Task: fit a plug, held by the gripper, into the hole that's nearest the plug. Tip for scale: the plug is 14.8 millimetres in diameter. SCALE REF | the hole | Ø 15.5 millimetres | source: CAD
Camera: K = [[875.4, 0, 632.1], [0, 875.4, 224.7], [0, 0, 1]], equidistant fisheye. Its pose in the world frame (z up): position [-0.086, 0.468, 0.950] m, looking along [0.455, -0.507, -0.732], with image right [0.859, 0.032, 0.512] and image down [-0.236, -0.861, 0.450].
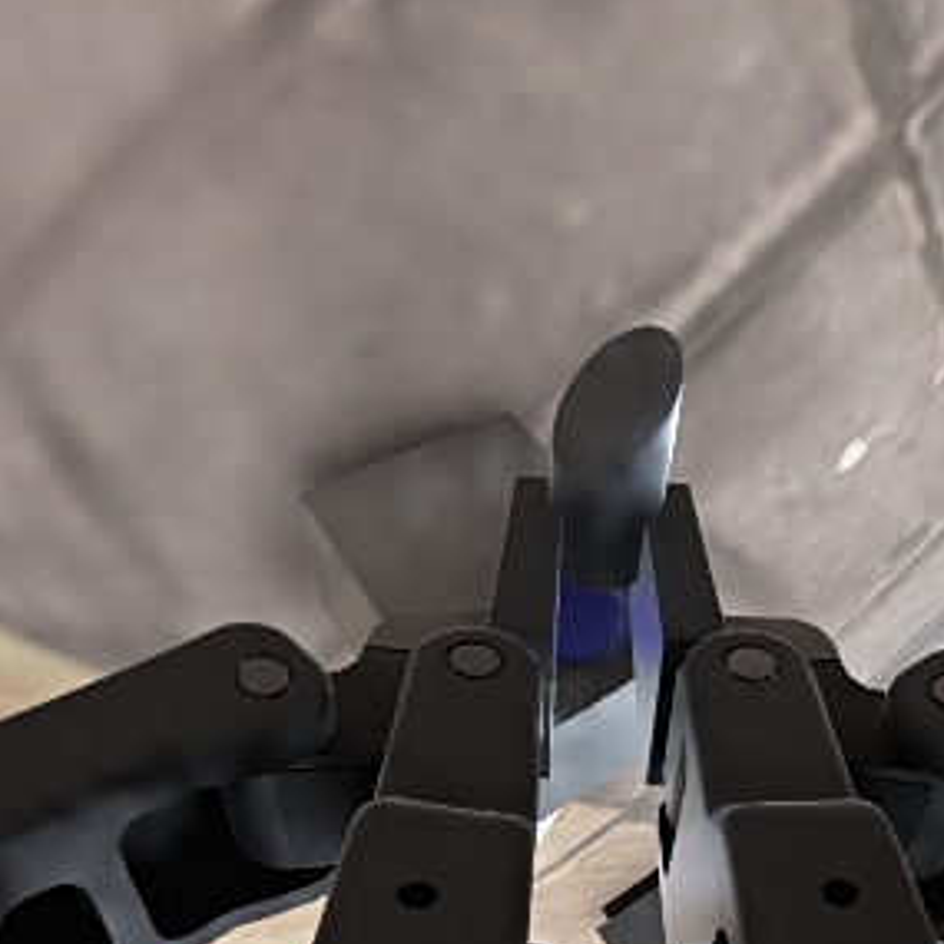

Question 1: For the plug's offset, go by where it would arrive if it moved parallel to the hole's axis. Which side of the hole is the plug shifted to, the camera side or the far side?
The far side, 1.7 mm.
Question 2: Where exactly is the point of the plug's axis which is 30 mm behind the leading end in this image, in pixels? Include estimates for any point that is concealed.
[616, 394]
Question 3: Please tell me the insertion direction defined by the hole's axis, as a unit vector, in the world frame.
[-0.08, -1.00, 0.00]
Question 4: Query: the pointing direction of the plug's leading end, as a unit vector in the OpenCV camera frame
[-0.09, 0.88, 0.47]
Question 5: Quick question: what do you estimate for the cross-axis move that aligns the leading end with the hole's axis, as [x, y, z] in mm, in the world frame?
[-3.5, 0.3, -0.2]
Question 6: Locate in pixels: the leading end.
[598, 559]
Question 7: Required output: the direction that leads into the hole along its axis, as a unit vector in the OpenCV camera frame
[-0.10, 0.88, 0.47]
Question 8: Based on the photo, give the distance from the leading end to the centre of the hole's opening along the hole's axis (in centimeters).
1.21 cm
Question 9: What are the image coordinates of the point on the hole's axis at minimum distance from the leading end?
[575, 566]
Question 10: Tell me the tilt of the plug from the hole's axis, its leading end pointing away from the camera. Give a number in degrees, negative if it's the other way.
0
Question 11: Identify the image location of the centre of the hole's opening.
[570, 616]
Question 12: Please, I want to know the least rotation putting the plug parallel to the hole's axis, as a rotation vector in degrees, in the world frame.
[0, 0, 0]
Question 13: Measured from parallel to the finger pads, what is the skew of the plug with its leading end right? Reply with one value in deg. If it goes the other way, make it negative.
0
